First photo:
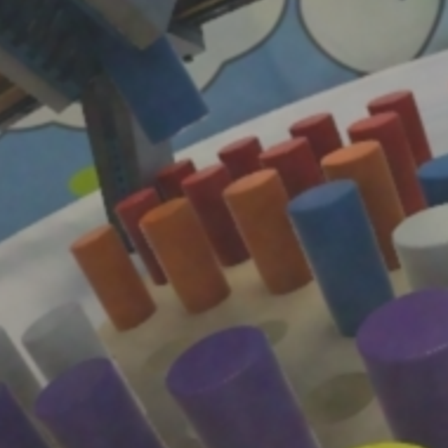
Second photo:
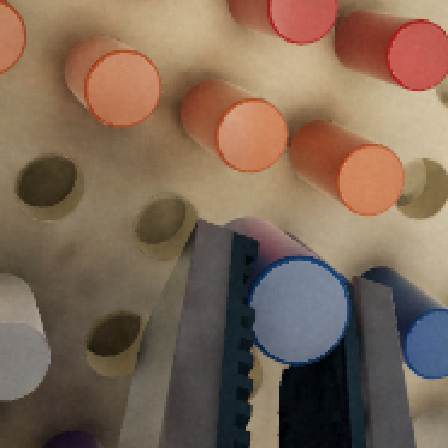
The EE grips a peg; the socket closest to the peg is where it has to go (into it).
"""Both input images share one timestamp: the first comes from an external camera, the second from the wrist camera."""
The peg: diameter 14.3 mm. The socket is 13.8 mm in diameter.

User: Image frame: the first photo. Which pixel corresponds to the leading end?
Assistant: [182, 130]

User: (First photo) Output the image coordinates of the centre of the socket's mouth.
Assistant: [259, 337]

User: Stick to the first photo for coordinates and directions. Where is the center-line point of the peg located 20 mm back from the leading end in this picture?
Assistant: [135, 52]

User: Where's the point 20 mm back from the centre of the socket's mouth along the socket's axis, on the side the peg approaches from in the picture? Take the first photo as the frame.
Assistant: [222, 262]

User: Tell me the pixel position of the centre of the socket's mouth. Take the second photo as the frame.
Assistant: [166, 227]

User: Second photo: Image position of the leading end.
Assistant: [247, 259]

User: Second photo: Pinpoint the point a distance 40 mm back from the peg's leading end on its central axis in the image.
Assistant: [298, 310]

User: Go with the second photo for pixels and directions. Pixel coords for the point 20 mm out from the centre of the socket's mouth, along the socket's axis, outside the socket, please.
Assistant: [189, 254]

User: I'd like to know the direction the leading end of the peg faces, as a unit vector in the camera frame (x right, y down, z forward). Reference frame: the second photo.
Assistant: [-0.16, 0.10, 0.98]

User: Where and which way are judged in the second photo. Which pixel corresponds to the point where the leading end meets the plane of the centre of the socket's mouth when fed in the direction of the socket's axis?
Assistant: [181, 192]

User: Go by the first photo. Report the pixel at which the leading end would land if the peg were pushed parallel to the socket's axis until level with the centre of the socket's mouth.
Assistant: [270, 318]

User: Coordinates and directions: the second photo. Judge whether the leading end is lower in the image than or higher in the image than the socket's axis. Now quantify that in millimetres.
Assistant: higher, 7.2 mm

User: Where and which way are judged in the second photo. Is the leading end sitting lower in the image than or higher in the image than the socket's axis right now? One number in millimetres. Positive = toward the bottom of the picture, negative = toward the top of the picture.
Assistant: -7.2

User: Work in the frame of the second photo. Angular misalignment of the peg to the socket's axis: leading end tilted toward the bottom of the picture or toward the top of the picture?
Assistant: down

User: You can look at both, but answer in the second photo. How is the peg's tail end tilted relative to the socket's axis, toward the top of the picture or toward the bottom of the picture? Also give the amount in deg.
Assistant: up, 7°

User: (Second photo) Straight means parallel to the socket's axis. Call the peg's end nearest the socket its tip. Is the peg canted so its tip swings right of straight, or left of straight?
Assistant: Right

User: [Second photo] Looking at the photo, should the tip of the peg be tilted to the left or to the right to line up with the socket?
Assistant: To the left.
